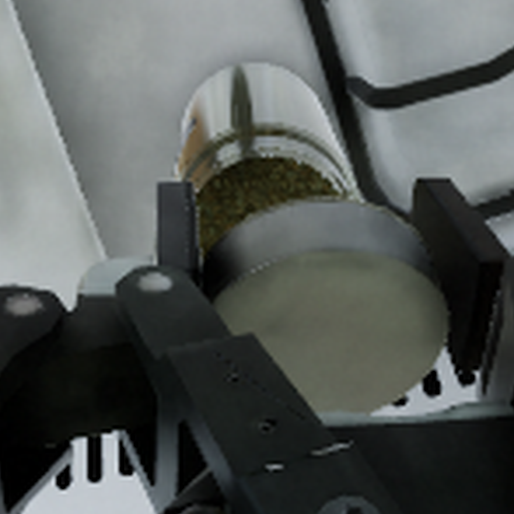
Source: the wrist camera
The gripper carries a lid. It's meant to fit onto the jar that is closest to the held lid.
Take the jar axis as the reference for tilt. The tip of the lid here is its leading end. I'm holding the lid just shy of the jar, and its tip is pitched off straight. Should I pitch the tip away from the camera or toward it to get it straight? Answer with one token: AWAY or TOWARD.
AWAY

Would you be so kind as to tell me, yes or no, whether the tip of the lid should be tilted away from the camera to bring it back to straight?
Yes

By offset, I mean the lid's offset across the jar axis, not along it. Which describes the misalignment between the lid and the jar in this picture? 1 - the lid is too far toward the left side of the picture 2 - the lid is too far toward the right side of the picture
2

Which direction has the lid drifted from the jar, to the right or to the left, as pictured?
It has drifted to the right.

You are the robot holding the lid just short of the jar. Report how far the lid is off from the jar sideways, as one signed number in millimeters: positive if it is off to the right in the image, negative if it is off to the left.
+7 mm
